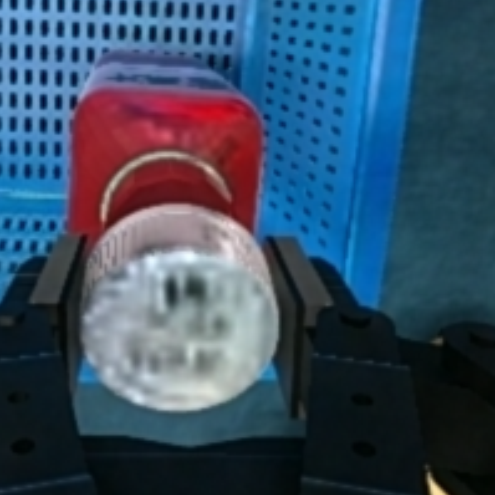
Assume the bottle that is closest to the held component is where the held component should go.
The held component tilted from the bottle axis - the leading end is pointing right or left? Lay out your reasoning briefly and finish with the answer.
Leading end at [176, 287]
10 mm back along its center line: [177, 315]
If it were straight, that would be at [179, 308]
The difference has a component of 3.1 px left
At about 4.95 px/mm, that's 3.1 / 4.95 = 0.6 mm
Its rear end leans asin(0.6 / 10) = 3° that way, so its leading end points right
So: right
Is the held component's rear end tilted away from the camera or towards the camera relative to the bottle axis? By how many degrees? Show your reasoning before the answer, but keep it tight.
Leading end at [176, 287]
10 mm back along its center line: [177, 315]
If it were straight, that would be at [179, 308]
The difference has a component of 6.7 px away from the camera
At about 4.54 px/mm, that's 6.7 / 4.54 = 1.5 mm
Its rear end leans asin(1.5 / 10) = 9° that way, so its leading end points towards the camera
So: away, 9 degrees
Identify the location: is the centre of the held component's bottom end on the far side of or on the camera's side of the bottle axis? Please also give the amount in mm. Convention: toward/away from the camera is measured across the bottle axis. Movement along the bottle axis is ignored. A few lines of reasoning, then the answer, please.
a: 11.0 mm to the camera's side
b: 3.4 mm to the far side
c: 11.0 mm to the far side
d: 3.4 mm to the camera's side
Leading end at [176, 287], bottle at [171, 241]
Gap along the axis ≈ 18.4 mm
Pushed straight on, it lands at [171, 254]
Its miss has a component of 13.4 px away from the camera
Scale that way ≈ 3.89 px/mm
Offset = 13.4 / 3.89 = 3.4 mm
So: b
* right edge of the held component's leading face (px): [268, 275]
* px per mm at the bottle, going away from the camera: 3.9
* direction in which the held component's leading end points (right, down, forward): [0.00, -0.38, 0.93]
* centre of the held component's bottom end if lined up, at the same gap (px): [176, 272]
